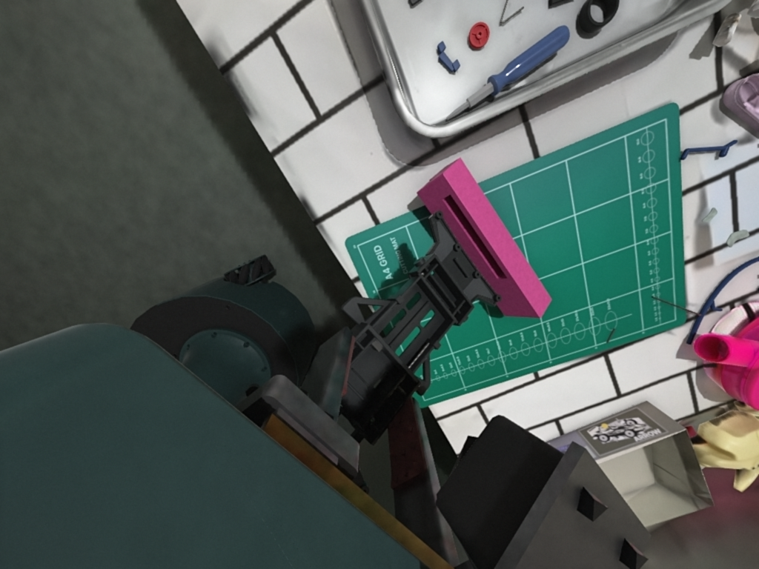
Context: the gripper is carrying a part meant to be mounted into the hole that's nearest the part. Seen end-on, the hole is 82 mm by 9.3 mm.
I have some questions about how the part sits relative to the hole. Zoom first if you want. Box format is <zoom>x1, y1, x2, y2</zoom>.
<zoom>320, 120, 650, 450</zoom>
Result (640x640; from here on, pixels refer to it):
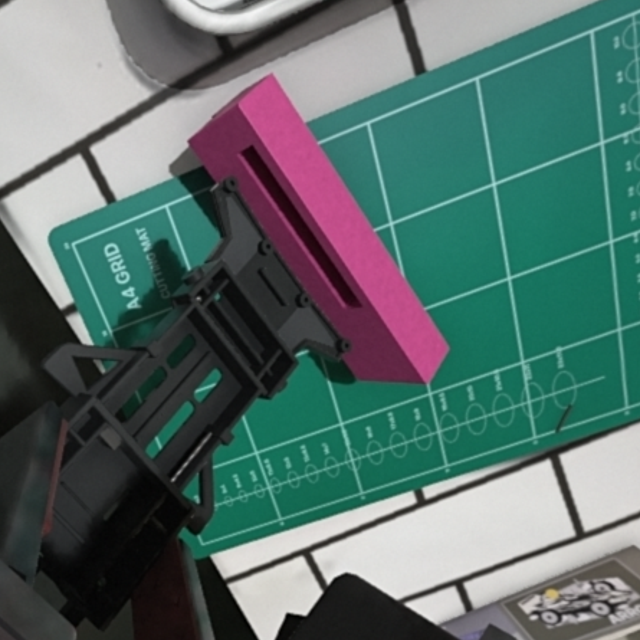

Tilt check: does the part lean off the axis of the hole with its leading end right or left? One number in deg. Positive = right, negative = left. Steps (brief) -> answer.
Leading end at (290, 265)
50 mm back along its center line: (205, 361)
If it were straight, that would be at (208, 363)
The difference has a component of 3.1 px left
At about 3.2 px/mm, that's 3.1 / 3.2 = 1.0 mm
Its back end leans asin(1.0 / 50) = 1° that way, so its leading end points right
Final answer: 1

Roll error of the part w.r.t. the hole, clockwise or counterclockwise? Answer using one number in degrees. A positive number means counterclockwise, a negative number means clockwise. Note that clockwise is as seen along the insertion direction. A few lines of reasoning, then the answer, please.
Across its leading end, its midline runs from (227, 176) to (347, 345)
Matched to the hole, that would run from (228, 175) to (346, 345)
So it's rolled about 1° counterclockwise
Final answer: 1

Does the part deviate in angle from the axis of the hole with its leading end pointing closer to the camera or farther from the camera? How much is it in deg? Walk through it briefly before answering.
Leading end at (290, 265)
50 mm back along its center line: (205, 361)
If it were straight, that would be at (208, 363)
The difference has a component of 0.3 px farther from the camera
At about 1.29 px/mm, that's 0.3 / 1.29 = 0.2 mm
Its back end leans asin(0.2 / 50) = 0° that way
Final answer: 0°

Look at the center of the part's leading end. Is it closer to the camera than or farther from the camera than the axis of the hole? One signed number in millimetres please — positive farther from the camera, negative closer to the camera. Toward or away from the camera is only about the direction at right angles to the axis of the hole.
-14.1

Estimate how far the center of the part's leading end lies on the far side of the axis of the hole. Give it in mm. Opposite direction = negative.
-14.1

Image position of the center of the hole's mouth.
(301, 232)

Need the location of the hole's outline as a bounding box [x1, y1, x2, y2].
[236, 144, 363, 309]

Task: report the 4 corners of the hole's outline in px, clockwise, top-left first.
(236, 153), (252, 144), (363, 307), (344, 309)

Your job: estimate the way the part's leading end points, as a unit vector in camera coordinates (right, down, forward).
[0.67, -0.66, 0.35]

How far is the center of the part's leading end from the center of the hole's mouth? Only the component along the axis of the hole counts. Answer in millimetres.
27.5 mm

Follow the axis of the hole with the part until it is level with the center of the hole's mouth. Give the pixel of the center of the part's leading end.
(328, 219)

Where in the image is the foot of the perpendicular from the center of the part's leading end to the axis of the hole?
(264, 275)
